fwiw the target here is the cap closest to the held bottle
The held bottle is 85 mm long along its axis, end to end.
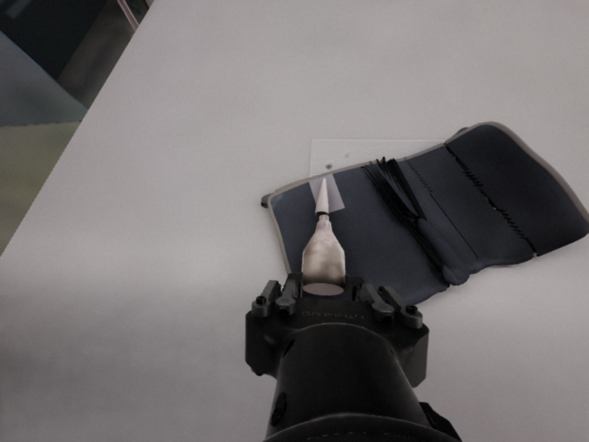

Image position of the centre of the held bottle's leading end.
(324, 217)

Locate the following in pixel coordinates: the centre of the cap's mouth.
(321, 214)

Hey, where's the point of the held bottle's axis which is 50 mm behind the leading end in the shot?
(323, 256)

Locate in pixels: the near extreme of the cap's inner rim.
(321, 211)

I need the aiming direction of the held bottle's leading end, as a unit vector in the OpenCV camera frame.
[0.09, -0.83, 0.55]

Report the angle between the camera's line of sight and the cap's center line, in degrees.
62°

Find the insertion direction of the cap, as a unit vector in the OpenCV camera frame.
[0.12, -0.90, 0.43]

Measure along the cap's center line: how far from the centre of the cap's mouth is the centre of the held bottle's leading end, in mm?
3 mm

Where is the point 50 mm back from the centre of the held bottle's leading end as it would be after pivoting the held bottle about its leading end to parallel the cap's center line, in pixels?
(321, 258)

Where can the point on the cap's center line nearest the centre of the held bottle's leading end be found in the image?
(321, 216)

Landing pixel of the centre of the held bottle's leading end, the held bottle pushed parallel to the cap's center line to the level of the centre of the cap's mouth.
(324, 215)

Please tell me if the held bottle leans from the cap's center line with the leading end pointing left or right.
left

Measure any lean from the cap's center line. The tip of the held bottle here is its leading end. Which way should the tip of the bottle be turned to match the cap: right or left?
Right

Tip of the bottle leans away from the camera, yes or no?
Yes

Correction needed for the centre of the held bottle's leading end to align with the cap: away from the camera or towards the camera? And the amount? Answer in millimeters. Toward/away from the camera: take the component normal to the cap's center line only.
Can't tell exactly from this view: somewhere between 7 mm towards and 4 mm away. A closer look or another angle would help.
